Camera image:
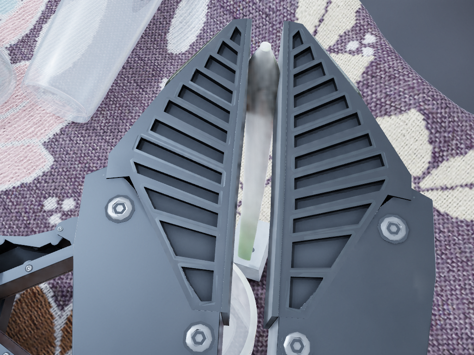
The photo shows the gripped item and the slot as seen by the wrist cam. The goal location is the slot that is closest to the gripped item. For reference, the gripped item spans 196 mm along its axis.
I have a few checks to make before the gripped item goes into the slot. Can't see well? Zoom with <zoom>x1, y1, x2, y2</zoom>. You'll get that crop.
<zoom>190, 210, 290, 310</zoom>
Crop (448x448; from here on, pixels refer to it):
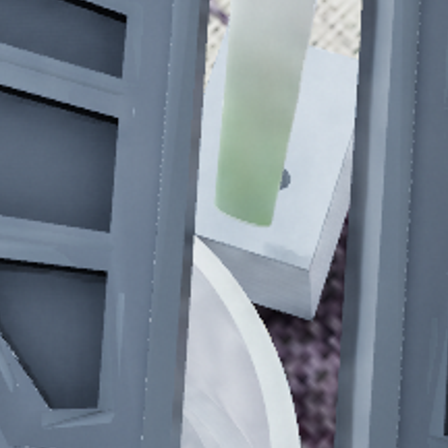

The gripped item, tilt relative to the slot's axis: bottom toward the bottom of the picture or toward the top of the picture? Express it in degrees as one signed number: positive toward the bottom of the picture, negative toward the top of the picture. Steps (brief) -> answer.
Bottom at (242, 214)
50 mm back along its center line: (253, 113)
If it were straight, that would be at (224, 112)
The difference has a component of 1.7 px toward the bottom of the picture
At about 8.34 px/mm, that's 1.7 / 8.34 = 0.2 mm
Its back end leans asin(0.2 / 50) = 0° that way
Answer: 0

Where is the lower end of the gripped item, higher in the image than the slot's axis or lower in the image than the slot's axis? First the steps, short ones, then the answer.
Bottom at (242, 214), slot at (254, 171)
Gap along the axis ≈ 12.2 mm
Pushed straight in, it lands at (246, 234)
Its miss has a component of 63.1 px toward the bottom of the picture
Scale that way ≈ 6.77 px/mm
Offset = 63.1 / 6.77 = 9.3 mm
Answer: Lower

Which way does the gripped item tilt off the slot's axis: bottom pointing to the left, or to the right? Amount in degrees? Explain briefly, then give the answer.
Bottom at (242, 214)
50 mm back along its center line: (253, 113)
If it were straight, that would be at (224, 112)
The difference has a component of 28.9 px to the right
At about 8.65 px/mm, that's 28.9 / 8.65 = 3.3 mm
Its back end leans asin(3.3 / 50) = 4° that way, so its bottom points to the left
Answer: 4° left
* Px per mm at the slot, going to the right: 6.9
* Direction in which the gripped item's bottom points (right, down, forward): [-0.01, 0.40, 0.92]
